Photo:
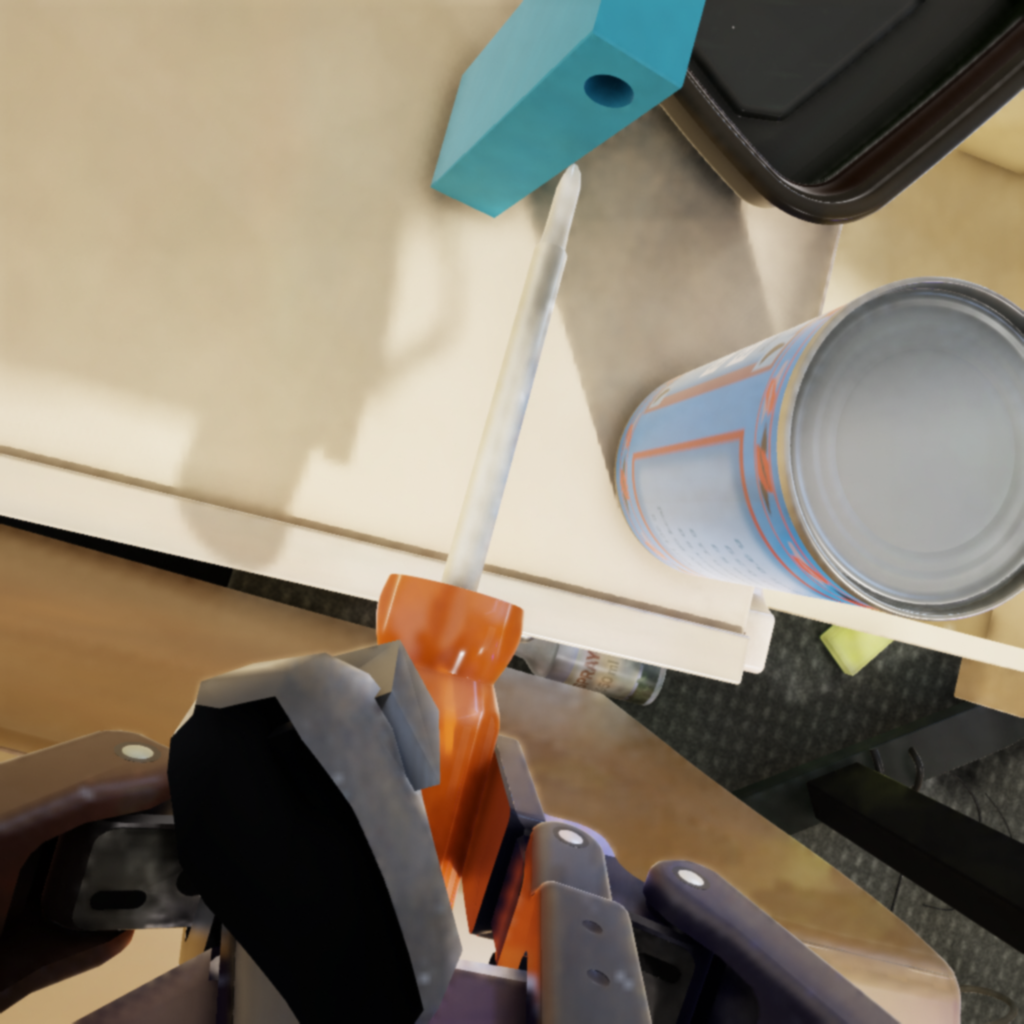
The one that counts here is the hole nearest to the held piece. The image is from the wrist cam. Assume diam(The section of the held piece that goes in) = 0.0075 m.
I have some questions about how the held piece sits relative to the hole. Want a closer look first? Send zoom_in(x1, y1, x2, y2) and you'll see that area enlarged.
zoom_in(420, 0, 750, 330)
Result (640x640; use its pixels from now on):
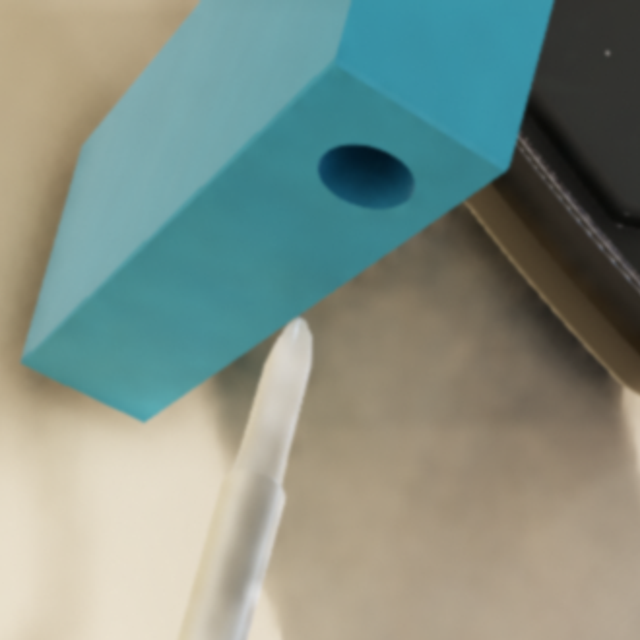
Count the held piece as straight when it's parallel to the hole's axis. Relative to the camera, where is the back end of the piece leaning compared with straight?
Toward the camera
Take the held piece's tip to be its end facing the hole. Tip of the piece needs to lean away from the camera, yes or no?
No
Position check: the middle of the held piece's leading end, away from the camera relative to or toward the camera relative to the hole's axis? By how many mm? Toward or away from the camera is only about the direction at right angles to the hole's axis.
Toward, 3 mm
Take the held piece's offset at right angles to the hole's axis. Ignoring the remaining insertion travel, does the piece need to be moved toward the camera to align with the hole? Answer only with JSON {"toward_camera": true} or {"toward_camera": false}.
{"toward_camera": false}
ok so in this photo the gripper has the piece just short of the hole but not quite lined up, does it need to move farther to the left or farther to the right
farther to the right
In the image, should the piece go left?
No
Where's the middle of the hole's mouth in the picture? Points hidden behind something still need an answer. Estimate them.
(366, 177)
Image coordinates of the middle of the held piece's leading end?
(300, 320)
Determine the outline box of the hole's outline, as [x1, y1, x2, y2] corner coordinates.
[318, 144, 414, 209]
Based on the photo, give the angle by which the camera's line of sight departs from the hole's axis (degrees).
58°
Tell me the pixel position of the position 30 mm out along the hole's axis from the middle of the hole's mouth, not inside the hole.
(301, 414)
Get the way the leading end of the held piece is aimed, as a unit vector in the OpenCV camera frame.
[0.25, -0.95, 0.20]
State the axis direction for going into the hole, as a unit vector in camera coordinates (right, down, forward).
[0.26, -0.96, 0.06]
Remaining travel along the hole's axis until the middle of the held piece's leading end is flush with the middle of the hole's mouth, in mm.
21 mm
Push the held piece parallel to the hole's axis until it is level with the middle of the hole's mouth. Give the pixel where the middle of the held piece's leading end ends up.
(345, 154)
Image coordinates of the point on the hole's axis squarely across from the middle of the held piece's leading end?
(321, 340)
